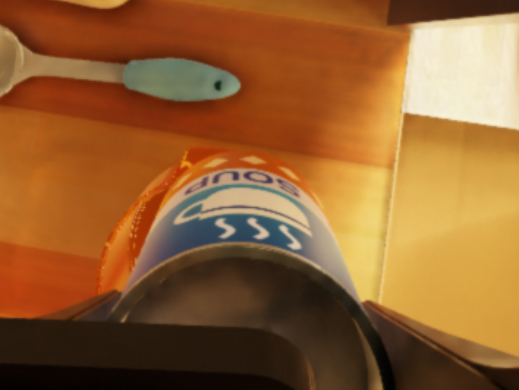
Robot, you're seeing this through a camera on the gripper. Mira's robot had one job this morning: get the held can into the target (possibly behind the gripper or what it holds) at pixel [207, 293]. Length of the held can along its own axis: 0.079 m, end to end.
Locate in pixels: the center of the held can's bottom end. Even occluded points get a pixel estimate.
(241, 241)
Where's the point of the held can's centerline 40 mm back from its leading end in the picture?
(240, 304)
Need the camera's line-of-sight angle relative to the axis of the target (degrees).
28°
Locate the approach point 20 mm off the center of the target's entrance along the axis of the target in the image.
(201, 326)
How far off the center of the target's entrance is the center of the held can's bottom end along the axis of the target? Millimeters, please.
2.5 mm
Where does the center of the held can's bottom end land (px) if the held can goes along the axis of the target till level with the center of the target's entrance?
(242, 238)
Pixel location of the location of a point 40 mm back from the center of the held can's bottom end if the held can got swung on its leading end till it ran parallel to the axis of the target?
(237, 303)
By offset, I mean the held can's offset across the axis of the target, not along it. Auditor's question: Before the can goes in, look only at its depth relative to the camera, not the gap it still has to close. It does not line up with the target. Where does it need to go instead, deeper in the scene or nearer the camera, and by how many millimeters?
Deeper in the scene, 21.2 mm
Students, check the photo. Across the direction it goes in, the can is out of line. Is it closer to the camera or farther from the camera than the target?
Closer
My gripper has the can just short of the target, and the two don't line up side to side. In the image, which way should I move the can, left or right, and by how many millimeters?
Left, 10.1 mm
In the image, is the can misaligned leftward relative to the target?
No
